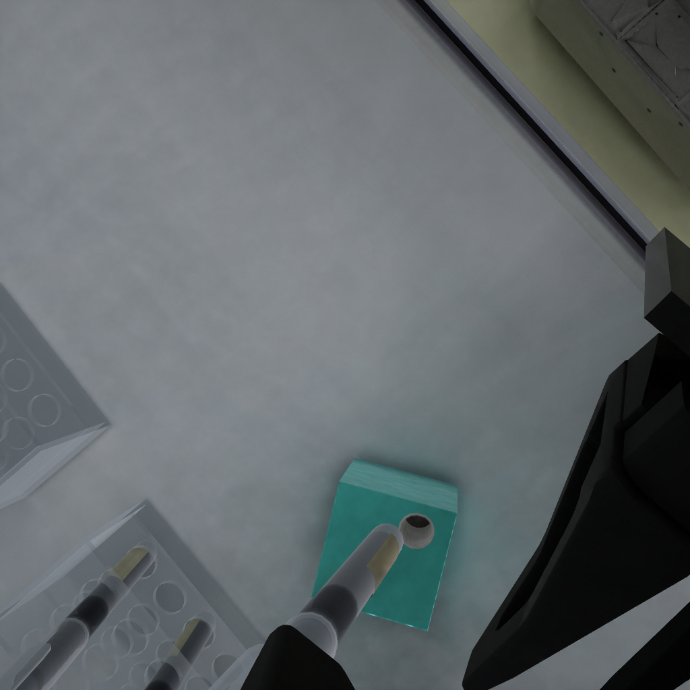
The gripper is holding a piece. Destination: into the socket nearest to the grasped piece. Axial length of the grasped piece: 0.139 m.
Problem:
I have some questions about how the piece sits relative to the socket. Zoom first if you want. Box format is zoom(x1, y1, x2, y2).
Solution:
zoom(310, 430, 470, 590)
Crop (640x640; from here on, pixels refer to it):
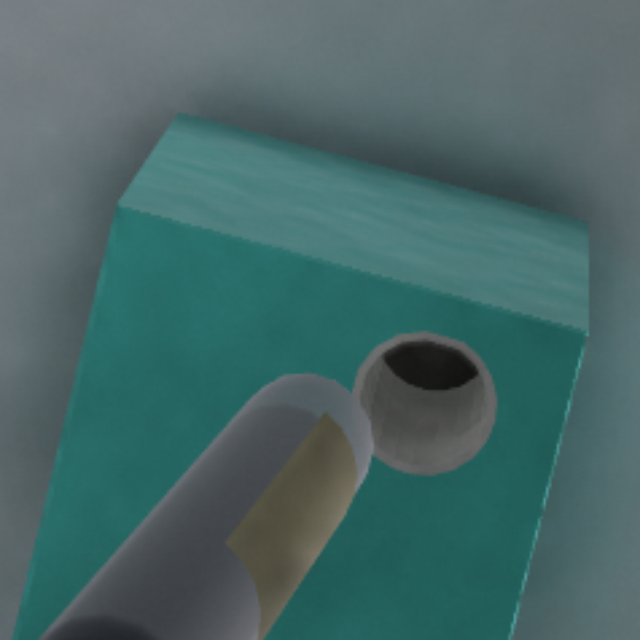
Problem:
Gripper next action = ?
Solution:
Tilt the piece's back end 5.8° right and 2.0° toward the bottom of the picture, pivoting on its leading end. Move the piece 5.9 mm right and 8.6 mm toward the bottom of the picture. Then slide it straight in.
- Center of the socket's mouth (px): [422, 402]
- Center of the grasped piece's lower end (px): [313, 431]
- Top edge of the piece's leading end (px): [313, 368]
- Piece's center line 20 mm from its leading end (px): [257, 504]
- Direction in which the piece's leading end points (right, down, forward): [0.23, -0.01, 0.97]
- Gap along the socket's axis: 40.2 mm
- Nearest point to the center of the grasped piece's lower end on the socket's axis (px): [395, 553]
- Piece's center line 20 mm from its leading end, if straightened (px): [288, 516]
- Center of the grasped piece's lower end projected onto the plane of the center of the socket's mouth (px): [352, 298]
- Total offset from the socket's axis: 10.4 mm
